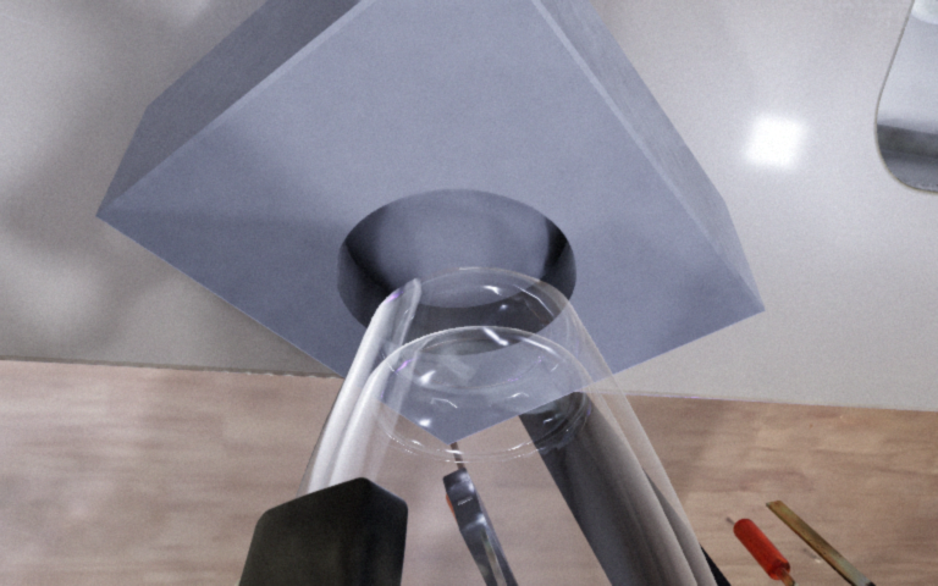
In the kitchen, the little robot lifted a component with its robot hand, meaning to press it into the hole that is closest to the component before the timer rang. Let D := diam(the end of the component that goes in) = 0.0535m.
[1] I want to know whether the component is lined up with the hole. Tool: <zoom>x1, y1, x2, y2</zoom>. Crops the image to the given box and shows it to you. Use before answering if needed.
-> <zoom>200, 16, 770, 586</zoom>
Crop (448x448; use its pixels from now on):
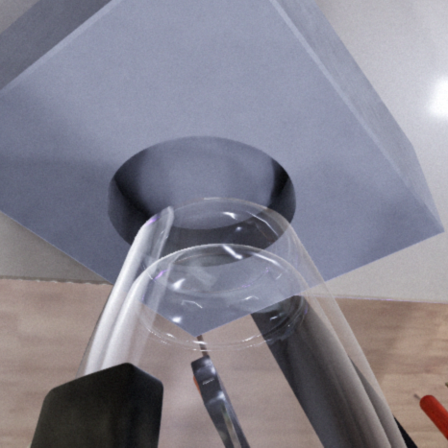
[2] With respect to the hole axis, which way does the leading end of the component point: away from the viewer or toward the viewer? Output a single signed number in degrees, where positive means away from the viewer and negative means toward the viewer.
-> 3
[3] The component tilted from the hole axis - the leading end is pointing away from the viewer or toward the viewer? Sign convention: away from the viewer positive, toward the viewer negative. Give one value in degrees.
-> 3
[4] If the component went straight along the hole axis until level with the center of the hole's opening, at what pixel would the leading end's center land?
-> (212, 219)
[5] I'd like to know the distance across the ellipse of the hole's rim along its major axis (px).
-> 190 px
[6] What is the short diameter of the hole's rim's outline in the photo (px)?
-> 130 px
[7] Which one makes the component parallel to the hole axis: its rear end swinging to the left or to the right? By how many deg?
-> left, 2 degrees
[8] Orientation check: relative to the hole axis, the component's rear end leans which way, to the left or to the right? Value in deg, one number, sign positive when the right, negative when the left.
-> 2
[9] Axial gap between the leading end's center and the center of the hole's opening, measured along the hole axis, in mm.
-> 13 mm
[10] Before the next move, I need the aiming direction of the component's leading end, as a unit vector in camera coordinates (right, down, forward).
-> [-0.05, -0.70, 0.71]
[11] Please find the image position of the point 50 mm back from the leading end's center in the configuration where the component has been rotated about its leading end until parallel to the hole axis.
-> (217, 429)
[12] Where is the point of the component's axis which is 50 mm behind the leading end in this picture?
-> (225, 424)
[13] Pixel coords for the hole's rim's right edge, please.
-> (295, 207)
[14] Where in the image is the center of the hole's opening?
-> (201, 209)
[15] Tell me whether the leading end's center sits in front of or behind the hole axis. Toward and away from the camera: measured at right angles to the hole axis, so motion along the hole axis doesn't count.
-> behind
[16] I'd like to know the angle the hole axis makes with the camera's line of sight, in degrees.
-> 47 degrees
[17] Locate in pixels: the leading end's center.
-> (213, 253)
